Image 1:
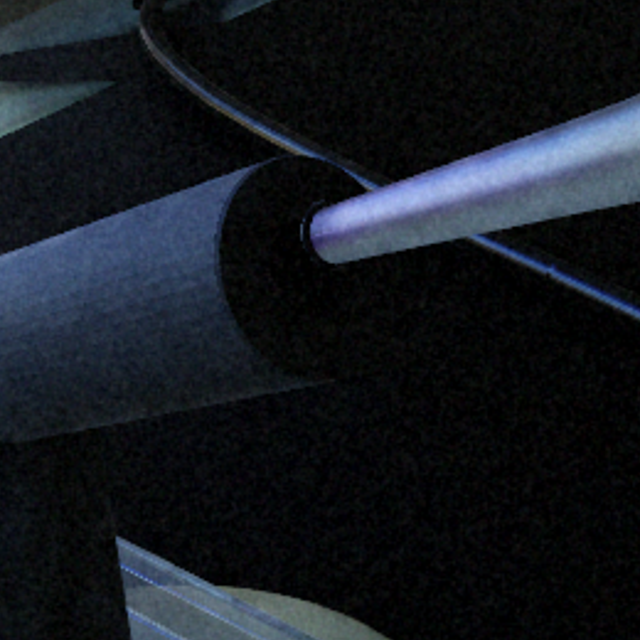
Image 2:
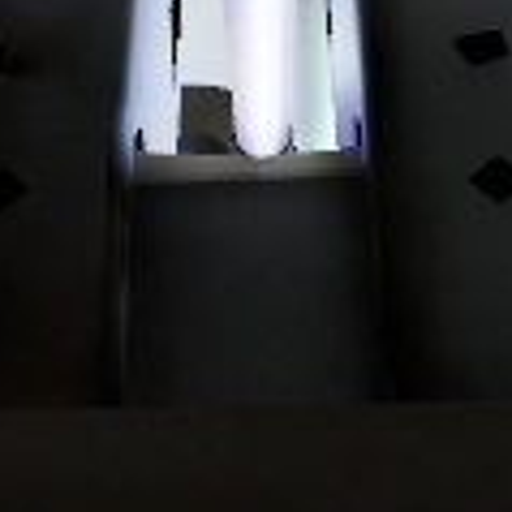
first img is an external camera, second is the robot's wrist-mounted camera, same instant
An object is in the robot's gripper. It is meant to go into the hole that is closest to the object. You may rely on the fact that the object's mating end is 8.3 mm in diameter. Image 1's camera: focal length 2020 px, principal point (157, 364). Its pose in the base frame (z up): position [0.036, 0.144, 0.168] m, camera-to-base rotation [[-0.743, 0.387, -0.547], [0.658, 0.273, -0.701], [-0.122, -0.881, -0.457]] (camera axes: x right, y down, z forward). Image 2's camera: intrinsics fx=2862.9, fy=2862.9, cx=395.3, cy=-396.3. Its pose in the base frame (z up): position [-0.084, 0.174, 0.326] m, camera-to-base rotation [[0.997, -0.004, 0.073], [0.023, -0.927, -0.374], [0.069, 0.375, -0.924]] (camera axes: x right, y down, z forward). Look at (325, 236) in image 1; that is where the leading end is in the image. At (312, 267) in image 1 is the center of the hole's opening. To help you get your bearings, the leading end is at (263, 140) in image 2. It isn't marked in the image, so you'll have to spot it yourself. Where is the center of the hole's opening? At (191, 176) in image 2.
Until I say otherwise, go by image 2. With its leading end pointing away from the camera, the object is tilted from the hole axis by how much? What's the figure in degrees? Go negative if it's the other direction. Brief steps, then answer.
Leading end at (263, 140)
10 mm back along its center line: (261, 79)
If it were straight, that would be at (265, 81)
The difference has a component of 1.4 px farther from the camera
At about 9.2 px/mm, that's 1.4 / 9.2 = 0.2 mm
Its tail end leans asin(0.2 / 10) = 1° that way, so its leading end points closer to the camera
So: -1

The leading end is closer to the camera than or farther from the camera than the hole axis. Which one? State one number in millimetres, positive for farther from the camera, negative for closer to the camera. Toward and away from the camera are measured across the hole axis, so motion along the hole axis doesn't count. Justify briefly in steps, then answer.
Image 2: leading end at (263, 140), hole at (191, 176)
Image 1: leading end at (325, 236), hole at (312, 267)
Let g be the gap along the axis, d the offset away from image 2's camera, and s the offset to the right in image 2
s ≈ 6.9 mm
In image 2 it looks 3.3 mm out along the axis: 0.52 g + 0.85 d - 0.02 s = 3.3
In image 1 it looks -2.3 mm across the axis (down is positive): 0.99 d + 0.14 s = -2.3
Solving: g = 12.0 mm, d = -3.3 mm
So: -3.3
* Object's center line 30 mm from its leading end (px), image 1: (578, 166)
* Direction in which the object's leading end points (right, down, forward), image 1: [-0.58, 0.13, 0.81]
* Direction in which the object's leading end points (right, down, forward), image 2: [-0.02, 0.69, 0.72]
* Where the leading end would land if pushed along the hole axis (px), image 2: (261, 206)
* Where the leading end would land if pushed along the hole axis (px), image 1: (247, 259)
